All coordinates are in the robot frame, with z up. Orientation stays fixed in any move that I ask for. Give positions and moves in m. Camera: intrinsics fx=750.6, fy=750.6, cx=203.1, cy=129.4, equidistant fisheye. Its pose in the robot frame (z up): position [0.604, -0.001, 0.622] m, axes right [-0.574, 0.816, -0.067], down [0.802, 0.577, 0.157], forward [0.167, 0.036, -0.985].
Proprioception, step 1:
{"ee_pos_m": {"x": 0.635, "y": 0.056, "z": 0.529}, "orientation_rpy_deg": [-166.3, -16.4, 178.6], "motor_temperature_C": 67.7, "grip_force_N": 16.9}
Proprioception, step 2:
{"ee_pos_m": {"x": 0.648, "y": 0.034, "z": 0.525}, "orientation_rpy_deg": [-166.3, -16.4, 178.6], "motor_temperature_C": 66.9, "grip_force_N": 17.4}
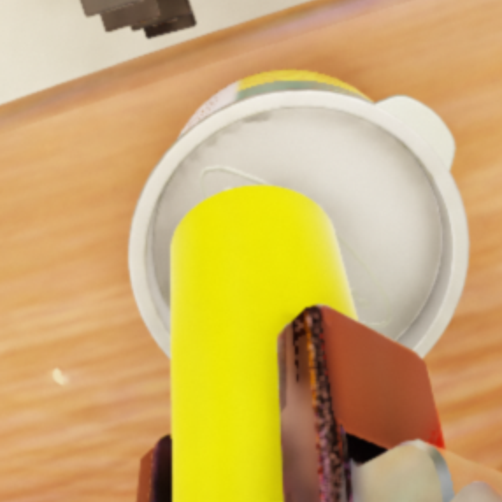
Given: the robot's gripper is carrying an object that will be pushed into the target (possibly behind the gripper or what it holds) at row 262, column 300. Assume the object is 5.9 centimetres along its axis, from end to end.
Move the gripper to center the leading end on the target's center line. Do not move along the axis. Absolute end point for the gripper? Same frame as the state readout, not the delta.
{"x": 0.647, "y": 0.044, "z": 0.525}
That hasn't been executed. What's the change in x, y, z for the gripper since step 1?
{"x": 0.013, "y": -0.022, "z": -0.004}
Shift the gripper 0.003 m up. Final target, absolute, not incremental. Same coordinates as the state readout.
{"x": 0.648, "y": 0.034, "z": 0.528}
